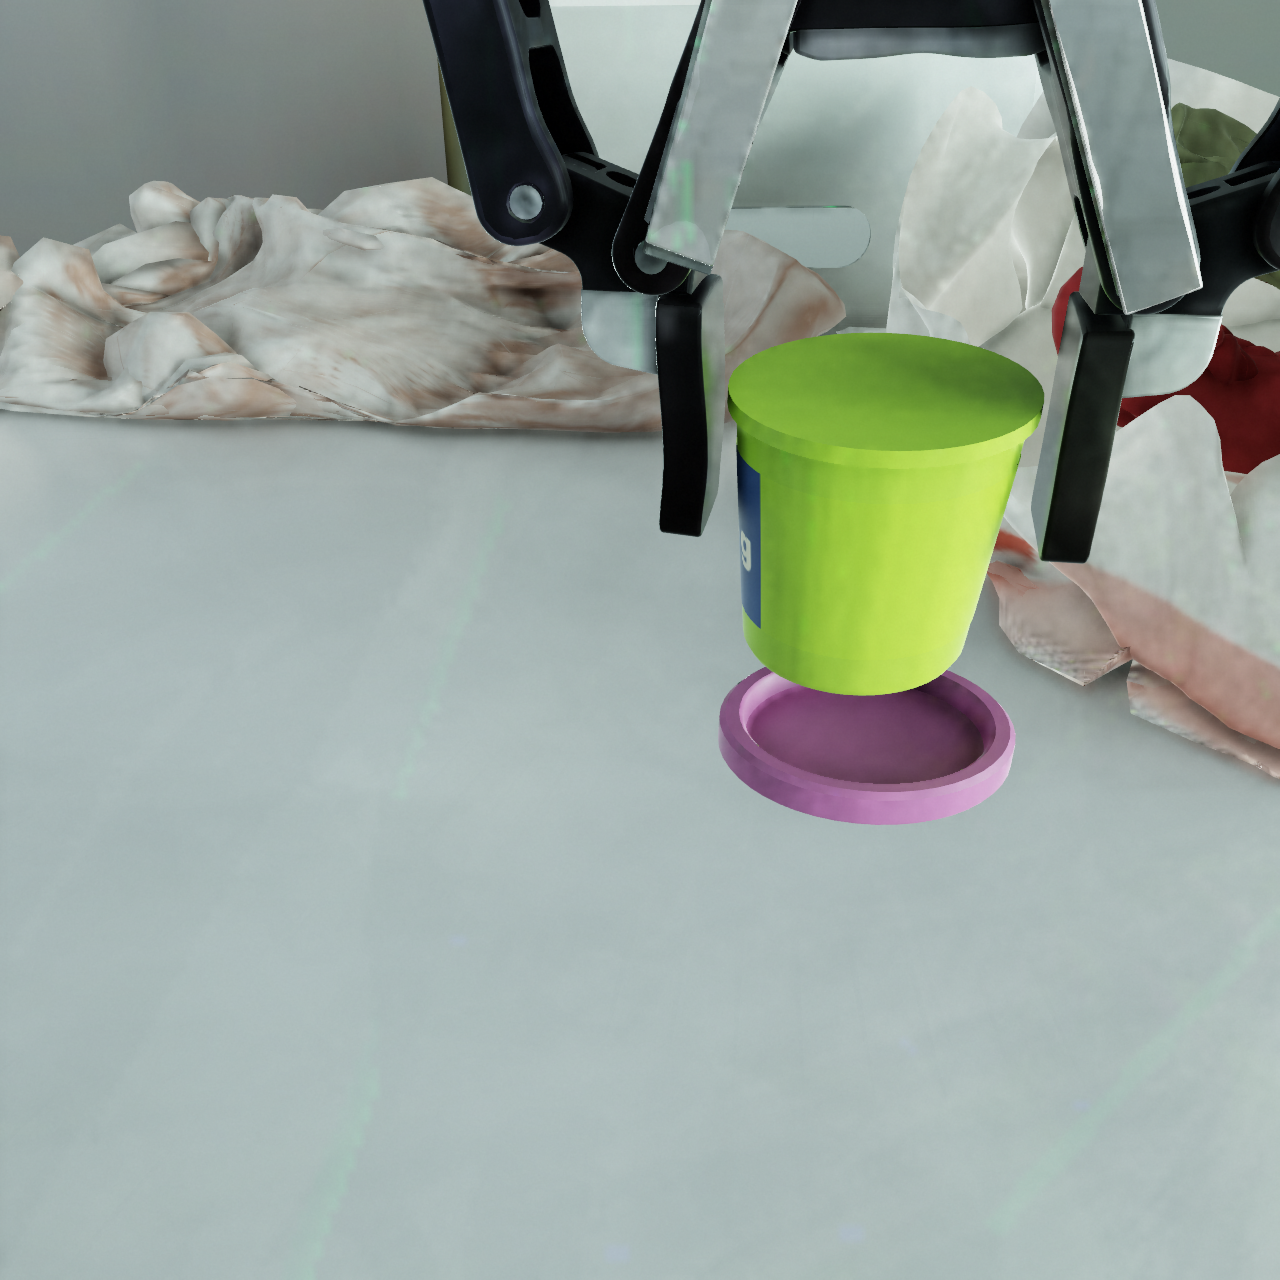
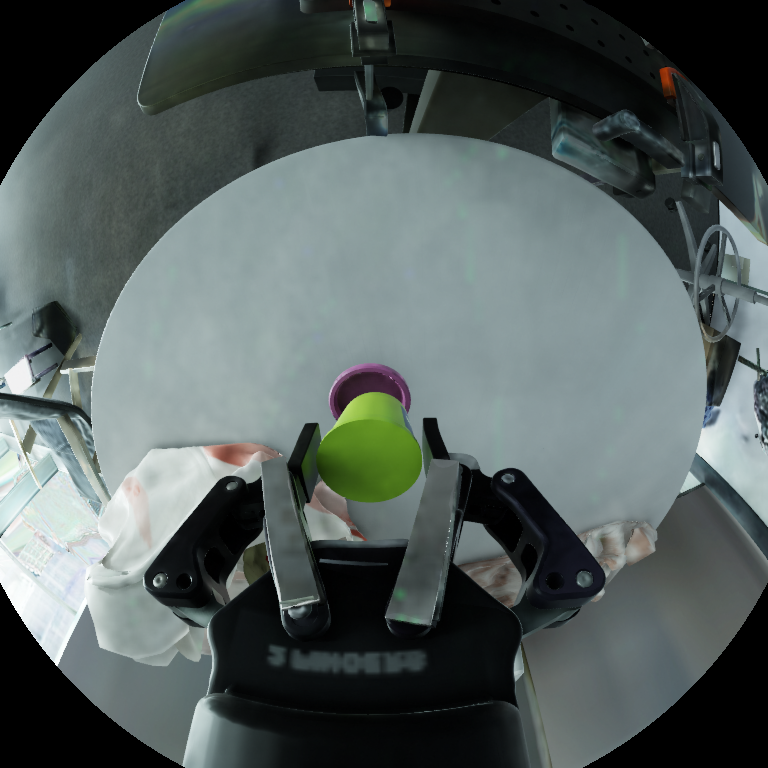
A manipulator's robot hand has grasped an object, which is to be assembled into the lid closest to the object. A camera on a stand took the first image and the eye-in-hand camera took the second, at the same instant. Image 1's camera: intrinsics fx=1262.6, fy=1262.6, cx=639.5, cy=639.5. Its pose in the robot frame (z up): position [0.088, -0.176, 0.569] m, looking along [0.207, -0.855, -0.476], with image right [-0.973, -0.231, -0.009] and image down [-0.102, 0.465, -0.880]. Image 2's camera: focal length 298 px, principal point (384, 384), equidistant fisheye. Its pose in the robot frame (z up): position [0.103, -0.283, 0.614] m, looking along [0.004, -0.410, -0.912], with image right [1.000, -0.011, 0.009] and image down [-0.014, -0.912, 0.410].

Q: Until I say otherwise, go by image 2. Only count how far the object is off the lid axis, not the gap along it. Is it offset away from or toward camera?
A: Away
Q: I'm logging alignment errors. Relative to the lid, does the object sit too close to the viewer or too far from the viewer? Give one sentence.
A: It sits too far from the viewer.
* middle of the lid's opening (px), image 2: (369, 402)
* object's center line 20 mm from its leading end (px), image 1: (860, 536)
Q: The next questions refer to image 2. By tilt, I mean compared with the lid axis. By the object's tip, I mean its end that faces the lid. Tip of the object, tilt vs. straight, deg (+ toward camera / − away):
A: -6°
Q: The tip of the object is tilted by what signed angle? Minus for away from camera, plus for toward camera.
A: -6°
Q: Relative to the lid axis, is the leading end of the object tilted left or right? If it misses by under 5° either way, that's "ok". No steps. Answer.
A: ok
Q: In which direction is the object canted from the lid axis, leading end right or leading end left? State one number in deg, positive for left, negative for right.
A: -1
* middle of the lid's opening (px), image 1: (865, 716)
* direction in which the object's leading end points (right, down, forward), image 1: [0.03, 0.82, 0.57]
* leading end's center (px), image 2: (375, 420)
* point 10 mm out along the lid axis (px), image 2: (368, 410)
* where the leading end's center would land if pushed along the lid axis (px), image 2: (375, 409)
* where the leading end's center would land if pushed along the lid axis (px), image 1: (846, 700)
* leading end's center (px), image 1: (851, 636)
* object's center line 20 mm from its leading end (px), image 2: (374, 436)
